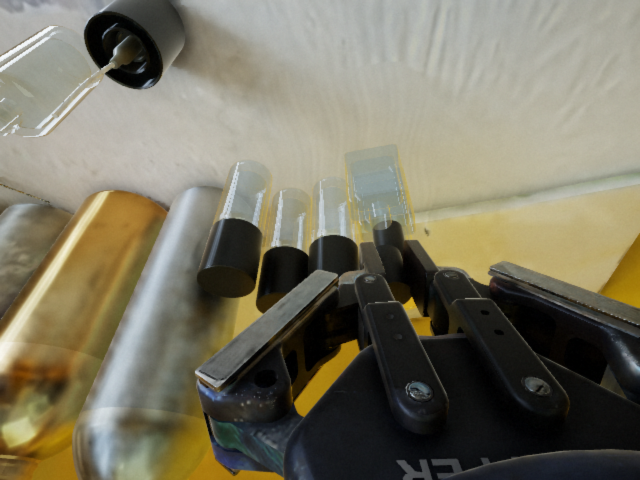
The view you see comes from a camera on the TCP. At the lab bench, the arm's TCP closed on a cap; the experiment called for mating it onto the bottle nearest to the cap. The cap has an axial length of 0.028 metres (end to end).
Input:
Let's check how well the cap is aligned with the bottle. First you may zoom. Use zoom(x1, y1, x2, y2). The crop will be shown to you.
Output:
zoom(300, 190, 460, 350)
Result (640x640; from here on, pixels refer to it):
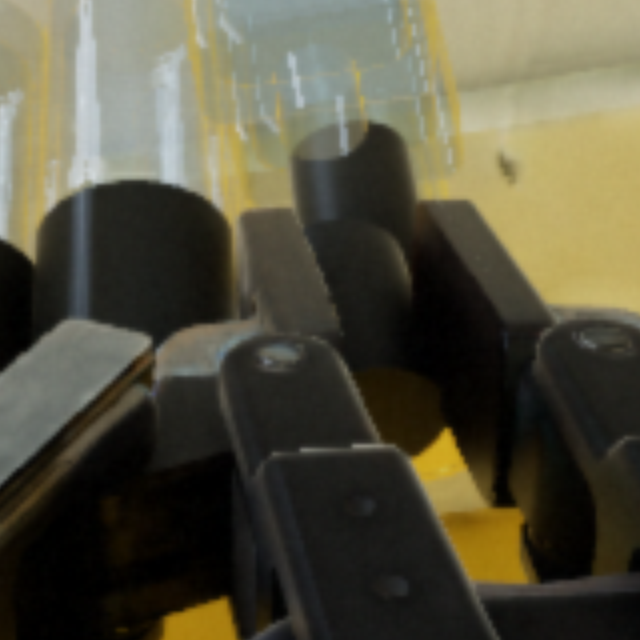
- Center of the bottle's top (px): (323, 131)
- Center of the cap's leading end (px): (333, 272)
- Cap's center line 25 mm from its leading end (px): (368, 408)
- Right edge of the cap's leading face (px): (403, 260)
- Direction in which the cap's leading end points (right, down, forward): [-0.02, -0.62, 0.78]
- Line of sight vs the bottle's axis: 47°
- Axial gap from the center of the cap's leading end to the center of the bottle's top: 20.1 mm
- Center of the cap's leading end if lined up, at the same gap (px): (339, 240)
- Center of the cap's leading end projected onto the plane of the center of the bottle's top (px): (318, 164)
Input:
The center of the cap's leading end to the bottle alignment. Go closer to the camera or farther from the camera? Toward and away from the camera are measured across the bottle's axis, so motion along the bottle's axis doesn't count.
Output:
Closer
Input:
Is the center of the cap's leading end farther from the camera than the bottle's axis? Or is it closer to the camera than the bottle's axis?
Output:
Farther
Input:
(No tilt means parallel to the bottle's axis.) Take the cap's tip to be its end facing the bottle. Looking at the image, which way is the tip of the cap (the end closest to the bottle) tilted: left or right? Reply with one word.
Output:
left
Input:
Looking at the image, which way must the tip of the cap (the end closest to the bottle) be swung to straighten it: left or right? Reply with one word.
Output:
right
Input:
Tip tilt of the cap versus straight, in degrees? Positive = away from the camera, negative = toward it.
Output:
+10°
